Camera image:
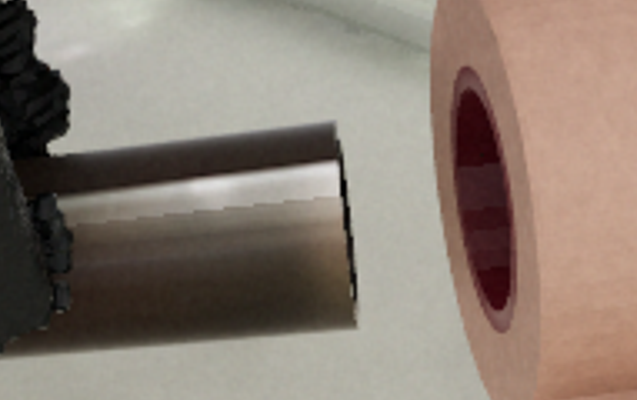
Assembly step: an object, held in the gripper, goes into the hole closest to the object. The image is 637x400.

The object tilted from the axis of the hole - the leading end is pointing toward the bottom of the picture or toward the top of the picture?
down
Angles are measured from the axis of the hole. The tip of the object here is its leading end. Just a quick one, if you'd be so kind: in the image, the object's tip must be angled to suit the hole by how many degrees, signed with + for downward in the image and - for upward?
-2°
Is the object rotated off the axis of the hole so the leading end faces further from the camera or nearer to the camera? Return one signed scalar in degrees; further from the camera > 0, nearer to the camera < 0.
-13
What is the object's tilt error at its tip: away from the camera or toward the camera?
The tip is off by 13° toward the camera.
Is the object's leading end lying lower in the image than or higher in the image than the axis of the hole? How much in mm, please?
0.5 mm lower
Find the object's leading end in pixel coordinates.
[347, 224]
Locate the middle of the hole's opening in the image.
[483, 199]
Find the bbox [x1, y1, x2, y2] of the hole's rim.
[456, 87, 511, 311]
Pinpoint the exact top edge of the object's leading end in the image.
[336, 119]
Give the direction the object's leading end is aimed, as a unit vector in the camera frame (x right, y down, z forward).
[0.99, -0.11, 0.03]
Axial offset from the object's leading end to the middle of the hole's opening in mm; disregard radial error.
11.6 mm
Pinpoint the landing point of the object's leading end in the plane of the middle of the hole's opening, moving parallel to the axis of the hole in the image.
[484, 205]
